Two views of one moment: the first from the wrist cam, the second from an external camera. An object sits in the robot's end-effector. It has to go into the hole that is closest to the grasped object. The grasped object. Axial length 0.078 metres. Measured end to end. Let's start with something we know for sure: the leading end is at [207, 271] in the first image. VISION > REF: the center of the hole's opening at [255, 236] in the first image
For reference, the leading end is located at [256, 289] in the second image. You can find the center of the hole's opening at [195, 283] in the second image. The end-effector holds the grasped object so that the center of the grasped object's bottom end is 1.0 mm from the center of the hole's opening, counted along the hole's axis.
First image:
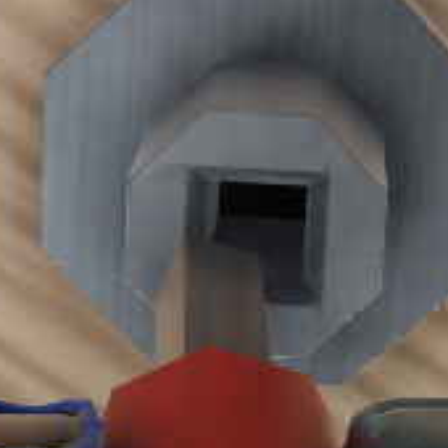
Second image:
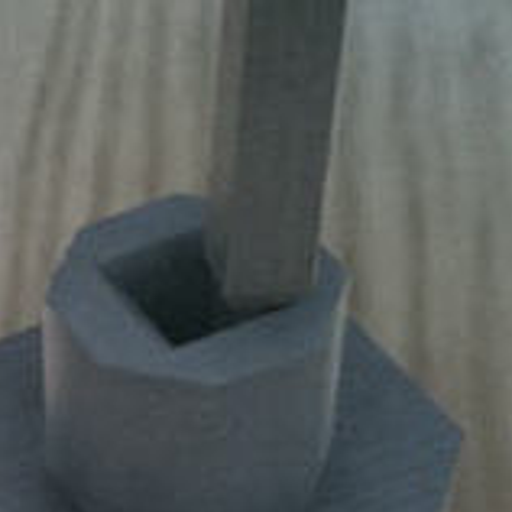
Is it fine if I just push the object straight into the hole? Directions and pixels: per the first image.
No. Swing the object's rear end 6 deg left and 4 deg toward the camera, pivoting on its leading end. Twist it 17 deg counterclockwise, as seen from its rear end. Shift the object 0.38 cm right and 0.38 cm toward the camera. Then push it straight in.
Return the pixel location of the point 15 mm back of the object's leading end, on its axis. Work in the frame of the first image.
[211, 345]
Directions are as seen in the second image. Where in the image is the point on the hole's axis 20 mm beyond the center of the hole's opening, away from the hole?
[203, 85]
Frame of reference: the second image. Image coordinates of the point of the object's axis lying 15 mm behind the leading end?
[271, 129]
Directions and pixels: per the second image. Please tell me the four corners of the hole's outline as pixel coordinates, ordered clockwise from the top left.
[98, 267], [221, 222], [295, 299], [168, 346]
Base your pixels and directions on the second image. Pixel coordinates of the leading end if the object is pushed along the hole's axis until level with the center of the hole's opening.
[255, 298]
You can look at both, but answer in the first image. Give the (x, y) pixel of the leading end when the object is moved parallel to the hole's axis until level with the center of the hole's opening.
[208, 267]
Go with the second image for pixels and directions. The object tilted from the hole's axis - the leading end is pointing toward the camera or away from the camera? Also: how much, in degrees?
7 deg toward
